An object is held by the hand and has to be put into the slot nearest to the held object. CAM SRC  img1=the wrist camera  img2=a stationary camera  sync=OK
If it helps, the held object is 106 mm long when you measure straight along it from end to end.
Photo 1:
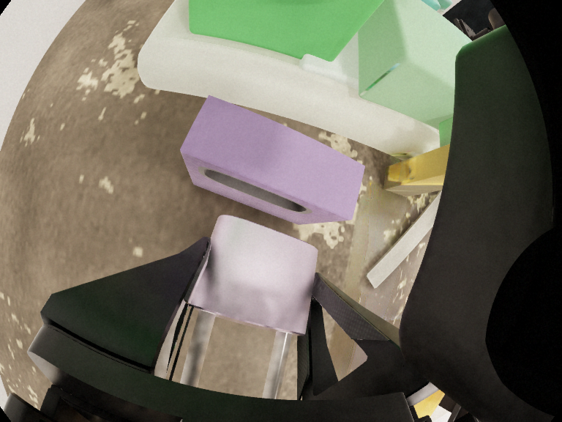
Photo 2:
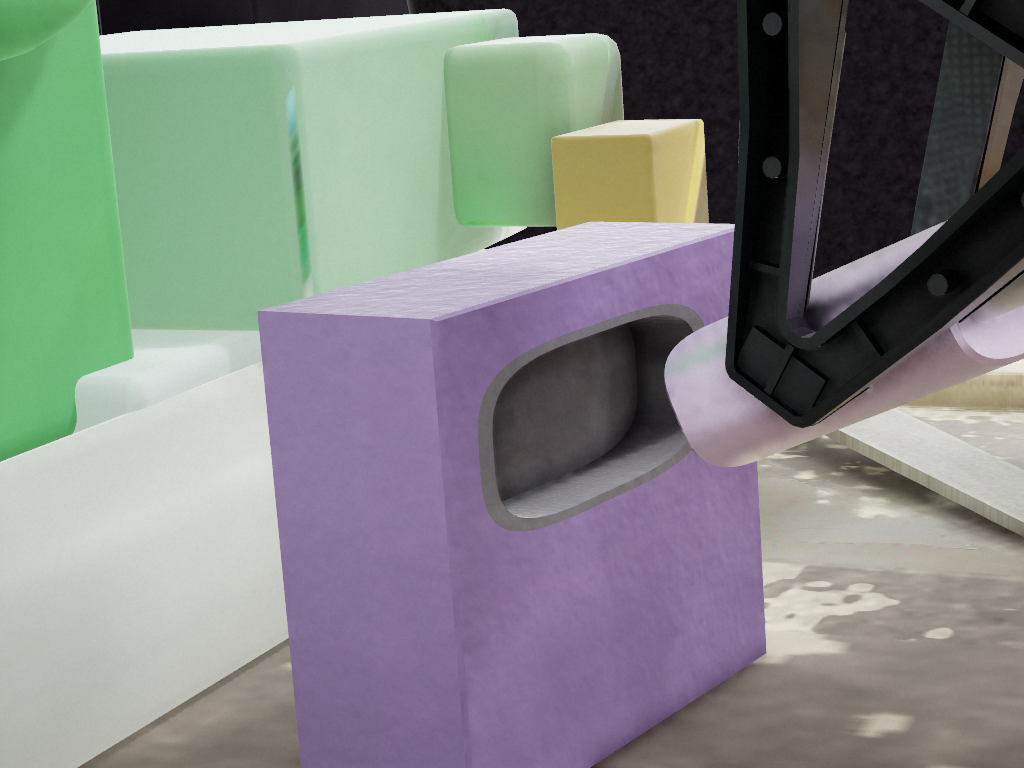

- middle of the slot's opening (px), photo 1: [255, 192]
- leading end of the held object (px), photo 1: [268, 235]
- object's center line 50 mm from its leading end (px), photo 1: [244, 334]
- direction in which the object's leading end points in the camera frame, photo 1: [0.19, -0.82, 0.53]
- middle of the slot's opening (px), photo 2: [604, 412]
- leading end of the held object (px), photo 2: [761, 380]
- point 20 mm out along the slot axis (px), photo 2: [723, 421]
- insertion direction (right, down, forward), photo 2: [-0.82, -0.06, 0.57]
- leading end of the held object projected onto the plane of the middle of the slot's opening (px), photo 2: [650, 373]
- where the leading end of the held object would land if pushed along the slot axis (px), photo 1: [280, 200]
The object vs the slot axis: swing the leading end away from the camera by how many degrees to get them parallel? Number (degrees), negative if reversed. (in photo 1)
-23
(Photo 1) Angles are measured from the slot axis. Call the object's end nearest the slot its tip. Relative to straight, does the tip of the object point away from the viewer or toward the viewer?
away
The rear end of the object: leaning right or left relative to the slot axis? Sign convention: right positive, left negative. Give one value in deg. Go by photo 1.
3
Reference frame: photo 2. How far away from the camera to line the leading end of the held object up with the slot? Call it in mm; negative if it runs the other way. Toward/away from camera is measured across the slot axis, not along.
-12
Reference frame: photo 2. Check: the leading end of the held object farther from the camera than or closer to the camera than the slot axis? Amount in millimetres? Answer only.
farther, 12 mm
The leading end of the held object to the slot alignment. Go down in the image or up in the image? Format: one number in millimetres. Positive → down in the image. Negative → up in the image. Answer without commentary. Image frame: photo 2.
6
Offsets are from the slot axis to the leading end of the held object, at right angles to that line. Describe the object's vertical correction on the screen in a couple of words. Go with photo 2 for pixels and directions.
Move it down
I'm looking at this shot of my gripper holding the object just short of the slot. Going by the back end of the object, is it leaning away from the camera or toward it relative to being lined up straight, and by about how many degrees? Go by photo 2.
Toward the camera, 6°
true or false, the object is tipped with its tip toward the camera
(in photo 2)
false
